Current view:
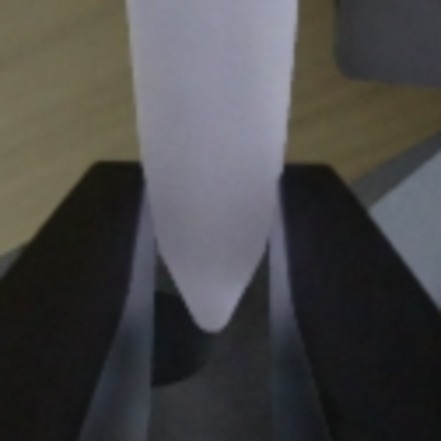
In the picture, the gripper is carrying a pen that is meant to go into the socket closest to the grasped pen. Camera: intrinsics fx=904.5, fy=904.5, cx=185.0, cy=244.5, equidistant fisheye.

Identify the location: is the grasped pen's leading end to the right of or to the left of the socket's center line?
right

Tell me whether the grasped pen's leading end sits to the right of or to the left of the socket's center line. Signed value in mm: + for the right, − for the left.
6

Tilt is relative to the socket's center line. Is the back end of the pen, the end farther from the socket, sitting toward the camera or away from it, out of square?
Toward the camera

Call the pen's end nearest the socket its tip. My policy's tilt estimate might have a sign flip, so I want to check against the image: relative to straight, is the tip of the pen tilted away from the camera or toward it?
The tip is tilted away from the camera.

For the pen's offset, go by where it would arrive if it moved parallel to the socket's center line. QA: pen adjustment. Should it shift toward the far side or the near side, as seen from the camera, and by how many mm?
Near side, 1 mm

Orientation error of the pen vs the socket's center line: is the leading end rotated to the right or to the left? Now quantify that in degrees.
right, 4°

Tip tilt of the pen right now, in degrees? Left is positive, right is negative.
-4°

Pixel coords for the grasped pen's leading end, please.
(211,316)

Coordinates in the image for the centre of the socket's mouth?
(146,336)

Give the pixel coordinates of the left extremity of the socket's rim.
(78,330)

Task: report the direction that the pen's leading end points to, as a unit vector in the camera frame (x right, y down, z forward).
[0.02, 0.58, 0.81]

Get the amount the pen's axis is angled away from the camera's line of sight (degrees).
31°

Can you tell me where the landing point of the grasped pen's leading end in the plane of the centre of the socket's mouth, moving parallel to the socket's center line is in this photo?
(209,334)

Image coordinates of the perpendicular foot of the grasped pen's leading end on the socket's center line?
(147,318)
